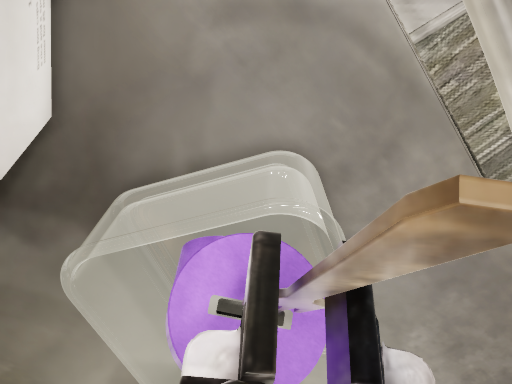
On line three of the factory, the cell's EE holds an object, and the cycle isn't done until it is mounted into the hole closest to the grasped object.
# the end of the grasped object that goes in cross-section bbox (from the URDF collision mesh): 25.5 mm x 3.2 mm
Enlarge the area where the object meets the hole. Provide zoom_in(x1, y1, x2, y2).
zoom_in(110, 144, 350, 384)
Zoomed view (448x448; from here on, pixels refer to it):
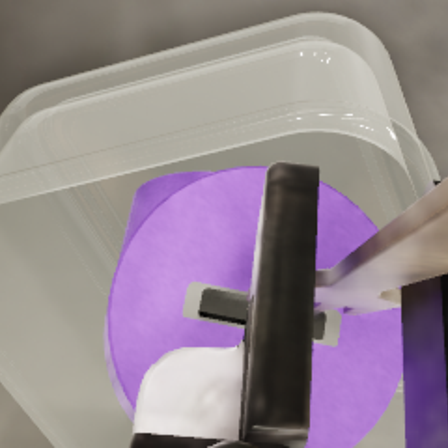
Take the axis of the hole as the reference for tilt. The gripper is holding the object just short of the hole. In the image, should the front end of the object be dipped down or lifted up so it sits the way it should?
down
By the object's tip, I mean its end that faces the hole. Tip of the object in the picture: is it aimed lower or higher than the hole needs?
higher
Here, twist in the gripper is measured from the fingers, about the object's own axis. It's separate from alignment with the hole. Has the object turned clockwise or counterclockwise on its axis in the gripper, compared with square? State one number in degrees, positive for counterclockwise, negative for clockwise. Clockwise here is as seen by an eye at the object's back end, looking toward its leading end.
-1
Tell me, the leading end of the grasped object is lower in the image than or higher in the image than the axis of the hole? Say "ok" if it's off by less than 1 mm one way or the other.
Higher
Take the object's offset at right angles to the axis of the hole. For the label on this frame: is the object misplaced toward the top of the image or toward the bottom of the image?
Top
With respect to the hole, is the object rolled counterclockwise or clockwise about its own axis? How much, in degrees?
3° counterclockwise
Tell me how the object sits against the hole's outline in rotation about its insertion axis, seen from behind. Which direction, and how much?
Counterclockwise, 3 degrees
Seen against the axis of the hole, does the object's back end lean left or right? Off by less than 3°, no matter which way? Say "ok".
Left
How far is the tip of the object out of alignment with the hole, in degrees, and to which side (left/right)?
5 degrees, right
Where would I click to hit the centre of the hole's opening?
[263, 313]
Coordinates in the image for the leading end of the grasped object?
[302, 301]
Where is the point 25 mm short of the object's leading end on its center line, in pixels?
[318, 294]
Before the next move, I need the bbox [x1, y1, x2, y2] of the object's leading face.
[246, 287, 357, 315]
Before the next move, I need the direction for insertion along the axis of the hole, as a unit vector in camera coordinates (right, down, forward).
[-0.19, 0.34, 0.92]
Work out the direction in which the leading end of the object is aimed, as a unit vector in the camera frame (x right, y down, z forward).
[-0.10, 0.28, 0.96]
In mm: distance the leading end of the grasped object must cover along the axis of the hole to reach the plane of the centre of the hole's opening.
Unclear from nearly end-on: probably 0 to 12 mm. A look from the side would settle it.
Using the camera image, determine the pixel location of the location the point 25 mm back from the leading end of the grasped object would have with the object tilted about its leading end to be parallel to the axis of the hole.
[329, 285]
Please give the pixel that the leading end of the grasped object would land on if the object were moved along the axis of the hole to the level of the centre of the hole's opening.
[297, 304]
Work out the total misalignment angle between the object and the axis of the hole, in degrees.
6
